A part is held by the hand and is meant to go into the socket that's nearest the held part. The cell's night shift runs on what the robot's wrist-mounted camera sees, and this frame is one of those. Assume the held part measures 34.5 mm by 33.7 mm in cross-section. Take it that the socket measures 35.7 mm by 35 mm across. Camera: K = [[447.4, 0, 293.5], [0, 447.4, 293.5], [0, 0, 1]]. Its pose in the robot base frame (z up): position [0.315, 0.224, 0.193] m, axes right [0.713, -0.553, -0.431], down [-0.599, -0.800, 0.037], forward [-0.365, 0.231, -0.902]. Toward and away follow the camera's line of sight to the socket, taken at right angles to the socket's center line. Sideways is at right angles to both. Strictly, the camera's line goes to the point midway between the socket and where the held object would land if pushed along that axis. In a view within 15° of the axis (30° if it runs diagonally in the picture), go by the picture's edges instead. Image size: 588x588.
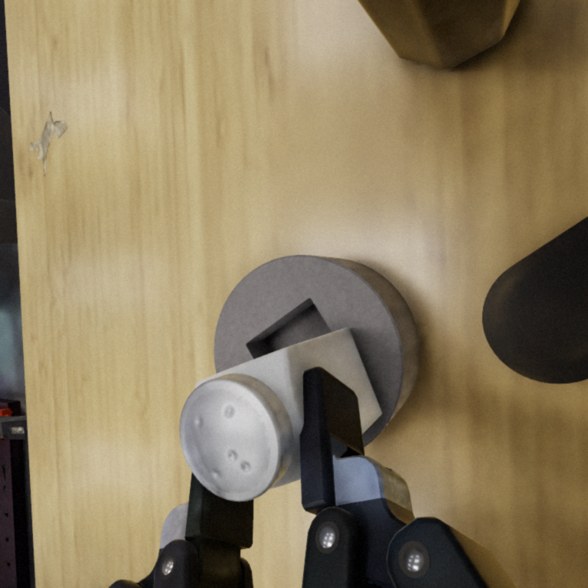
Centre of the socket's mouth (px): [298, 359]
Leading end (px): [326, 382]
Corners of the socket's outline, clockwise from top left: [245, 344], [310, 297], [358, 375], [287, 418]
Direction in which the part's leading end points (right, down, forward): [0.45, -0.05, 0.89]
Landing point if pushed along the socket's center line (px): [326, 382]
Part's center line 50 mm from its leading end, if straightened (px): [261, 421]
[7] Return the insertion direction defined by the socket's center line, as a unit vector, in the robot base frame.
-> [0.00, 0.00, -1.00]
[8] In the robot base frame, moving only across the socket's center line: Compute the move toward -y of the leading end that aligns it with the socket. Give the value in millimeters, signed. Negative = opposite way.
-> -14
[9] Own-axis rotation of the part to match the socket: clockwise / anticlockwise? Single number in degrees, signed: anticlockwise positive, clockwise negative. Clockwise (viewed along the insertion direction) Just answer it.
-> 12
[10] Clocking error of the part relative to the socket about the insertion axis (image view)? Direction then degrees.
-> CW 12 deg
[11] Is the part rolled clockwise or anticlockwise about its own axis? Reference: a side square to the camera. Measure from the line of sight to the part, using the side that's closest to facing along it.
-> Clockwise
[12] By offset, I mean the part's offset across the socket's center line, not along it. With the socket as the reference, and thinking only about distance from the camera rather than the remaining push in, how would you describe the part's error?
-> Closer to the camera than the target
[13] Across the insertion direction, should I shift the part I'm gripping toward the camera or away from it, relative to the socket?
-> I should shift it away from the camera.
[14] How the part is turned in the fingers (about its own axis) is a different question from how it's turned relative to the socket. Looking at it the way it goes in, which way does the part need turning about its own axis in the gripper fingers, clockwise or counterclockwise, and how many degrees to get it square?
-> 2° counterclockwise
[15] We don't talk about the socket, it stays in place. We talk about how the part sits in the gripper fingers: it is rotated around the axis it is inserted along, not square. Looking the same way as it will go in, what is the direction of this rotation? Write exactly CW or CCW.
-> CW
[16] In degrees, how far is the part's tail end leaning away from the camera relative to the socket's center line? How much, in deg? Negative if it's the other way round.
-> 1
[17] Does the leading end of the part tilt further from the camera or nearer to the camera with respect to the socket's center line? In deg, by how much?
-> Nearer, 1°
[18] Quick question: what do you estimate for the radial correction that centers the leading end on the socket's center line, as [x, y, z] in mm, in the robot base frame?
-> [-4.2, 13.6, 0.0]
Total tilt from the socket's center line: 1°
